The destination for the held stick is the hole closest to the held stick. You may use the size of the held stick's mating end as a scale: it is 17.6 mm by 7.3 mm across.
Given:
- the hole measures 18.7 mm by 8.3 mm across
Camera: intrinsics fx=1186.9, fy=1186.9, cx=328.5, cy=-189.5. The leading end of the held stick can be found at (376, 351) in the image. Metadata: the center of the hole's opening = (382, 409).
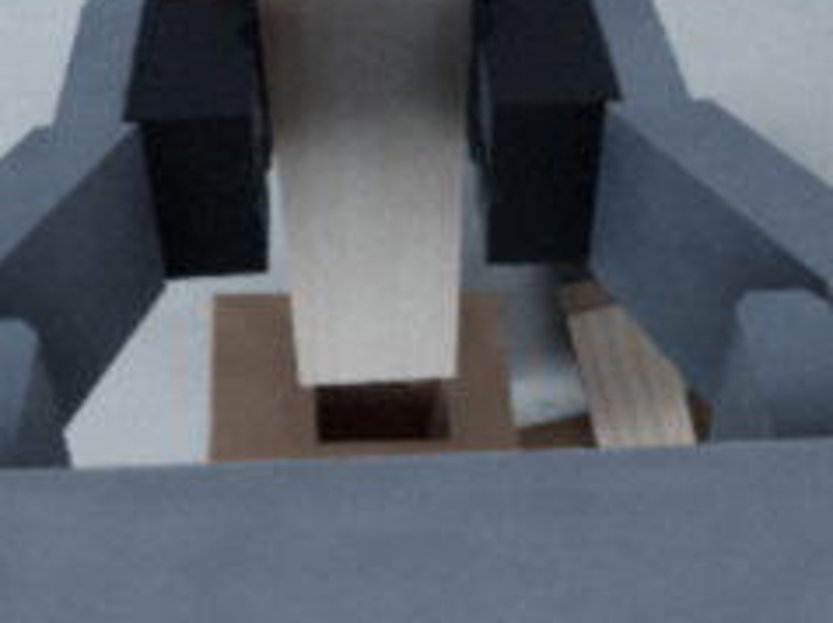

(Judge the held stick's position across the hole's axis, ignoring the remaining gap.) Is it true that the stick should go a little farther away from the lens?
Yes

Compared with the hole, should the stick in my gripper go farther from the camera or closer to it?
It should go farther from the camera.

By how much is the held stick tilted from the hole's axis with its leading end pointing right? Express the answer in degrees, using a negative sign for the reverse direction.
8.5

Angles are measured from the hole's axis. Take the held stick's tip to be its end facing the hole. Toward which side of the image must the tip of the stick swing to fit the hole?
Left

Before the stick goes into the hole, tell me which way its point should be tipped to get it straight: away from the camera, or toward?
Away

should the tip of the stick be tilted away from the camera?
yes
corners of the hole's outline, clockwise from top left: (315, 379), (444, 377), (451, 440), (317, 443)
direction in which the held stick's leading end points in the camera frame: [0.04, 0.80, 0.60]
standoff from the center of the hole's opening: 37.2 mm
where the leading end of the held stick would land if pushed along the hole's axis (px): (349, 452)
